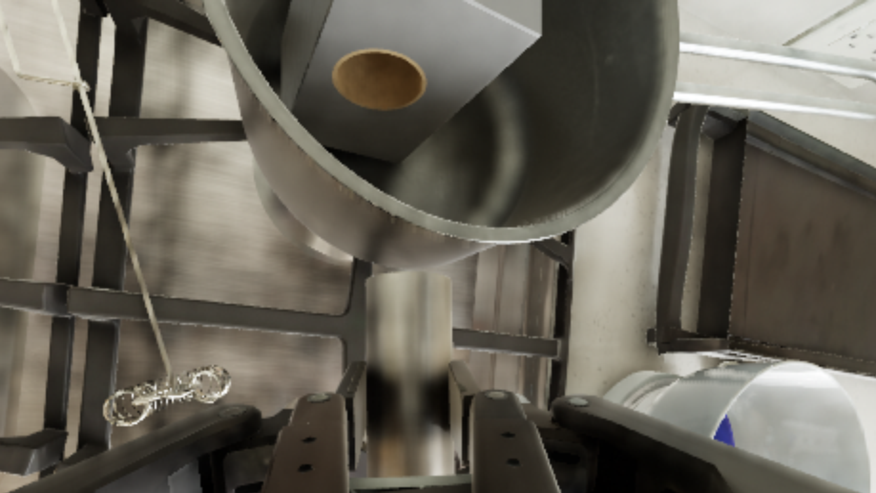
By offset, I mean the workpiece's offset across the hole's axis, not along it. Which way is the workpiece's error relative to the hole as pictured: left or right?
Right

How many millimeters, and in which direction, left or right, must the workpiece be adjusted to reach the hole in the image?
10.9 mm, left

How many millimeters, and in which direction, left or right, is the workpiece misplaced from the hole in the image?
10.9 mm, right

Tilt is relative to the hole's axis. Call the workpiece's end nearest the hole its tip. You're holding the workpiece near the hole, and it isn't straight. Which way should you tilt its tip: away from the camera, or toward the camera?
toward

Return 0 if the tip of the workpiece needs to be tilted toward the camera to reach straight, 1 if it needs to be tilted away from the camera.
0

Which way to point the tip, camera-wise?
Toward the camera.

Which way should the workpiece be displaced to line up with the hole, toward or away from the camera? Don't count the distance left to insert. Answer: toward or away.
away

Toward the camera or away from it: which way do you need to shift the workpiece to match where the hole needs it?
Away
